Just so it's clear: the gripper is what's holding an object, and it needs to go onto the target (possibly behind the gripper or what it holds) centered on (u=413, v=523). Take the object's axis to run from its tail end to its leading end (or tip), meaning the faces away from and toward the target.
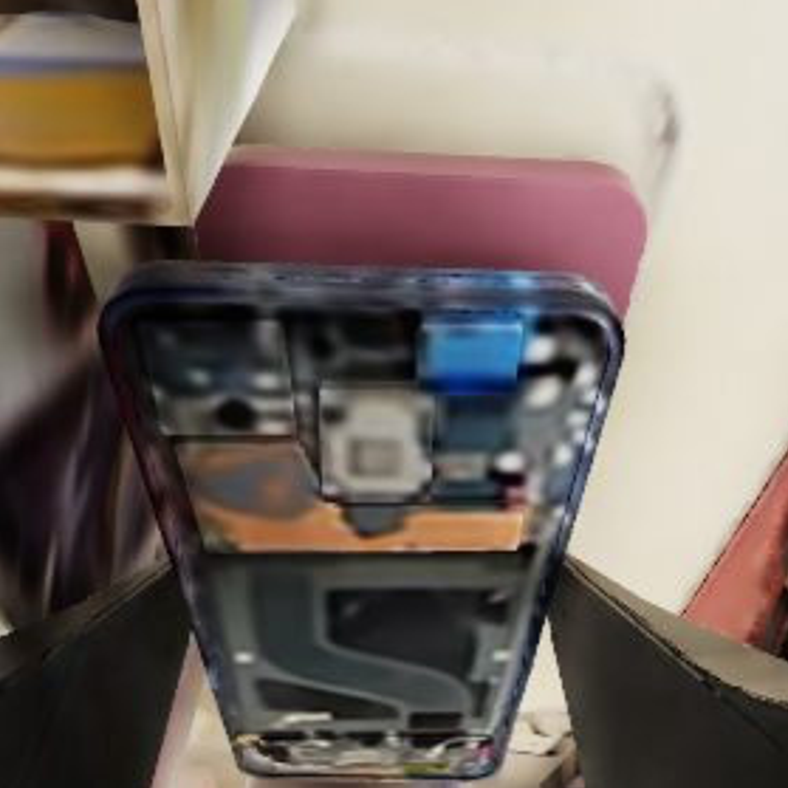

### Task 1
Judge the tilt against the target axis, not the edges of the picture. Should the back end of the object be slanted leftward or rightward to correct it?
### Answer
It should be slanted leftward.

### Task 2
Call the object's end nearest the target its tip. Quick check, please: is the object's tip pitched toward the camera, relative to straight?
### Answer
No

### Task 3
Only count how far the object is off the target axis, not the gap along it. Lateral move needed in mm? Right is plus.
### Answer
8.5 mm

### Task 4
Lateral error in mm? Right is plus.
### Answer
-8.5 mm

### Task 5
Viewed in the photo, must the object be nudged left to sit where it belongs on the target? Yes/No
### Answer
No

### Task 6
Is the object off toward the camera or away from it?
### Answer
away
